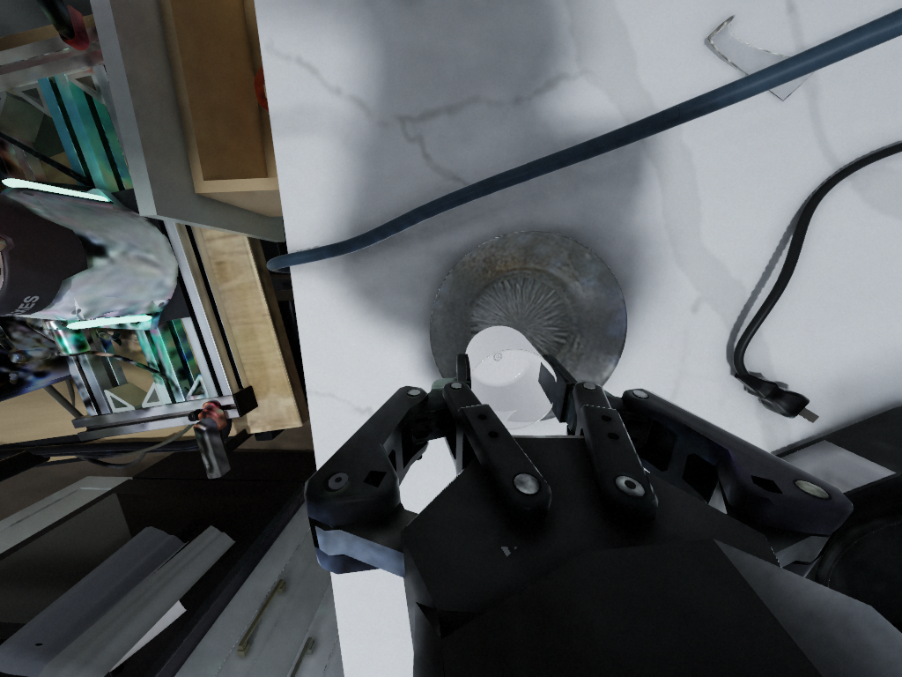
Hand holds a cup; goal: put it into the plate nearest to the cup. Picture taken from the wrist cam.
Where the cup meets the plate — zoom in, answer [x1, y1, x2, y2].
[260, 110, 680, 530]
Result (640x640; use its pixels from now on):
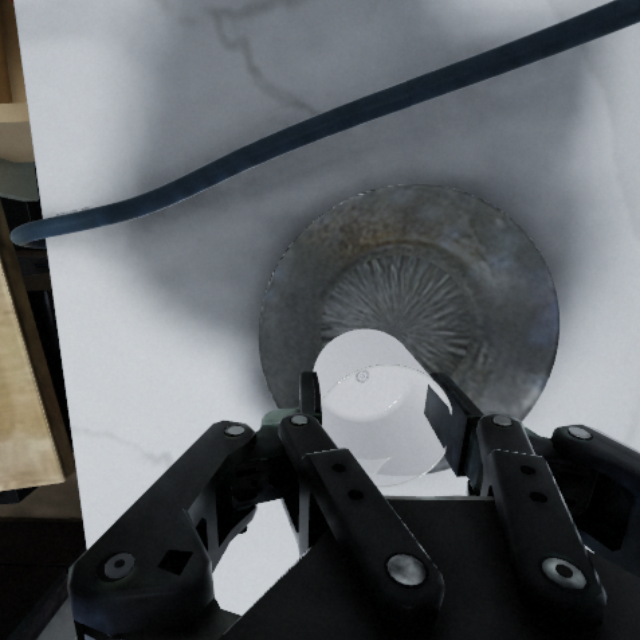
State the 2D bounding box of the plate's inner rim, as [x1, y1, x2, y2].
[261, 186, 555, 473]
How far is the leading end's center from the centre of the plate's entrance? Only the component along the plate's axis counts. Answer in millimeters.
5.1 mm
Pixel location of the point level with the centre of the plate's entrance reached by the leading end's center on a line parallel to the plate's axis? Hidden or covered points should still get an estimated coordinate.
(361, 372)
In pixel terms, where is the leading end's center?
(362, 375)
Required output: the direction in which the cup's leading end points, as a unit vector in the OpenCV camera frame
[0.01, -0.31, 0.95]
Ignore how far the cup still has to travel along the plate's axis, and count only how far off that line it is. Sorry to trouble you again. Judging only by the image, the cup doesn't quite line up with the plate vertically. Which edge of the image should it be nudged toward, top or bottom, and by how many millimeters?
Top, 15.1 mm
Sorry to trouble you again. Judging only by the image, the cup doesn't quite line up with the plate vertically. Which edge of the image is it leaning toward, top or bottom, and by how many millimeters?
Bottom, 15.1 mm
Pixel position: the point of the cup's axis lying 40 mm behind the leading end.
(378, 417)
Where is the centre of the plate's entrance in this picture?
(404, 340)
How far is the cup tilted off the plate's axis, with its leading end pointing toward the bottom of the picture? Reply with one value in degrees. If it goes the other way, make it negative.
-6.4
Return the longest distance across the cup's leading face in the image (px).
99 px
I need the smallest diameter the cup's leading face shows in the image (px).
90 px
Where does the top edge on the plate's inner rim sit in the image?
(413, 186)
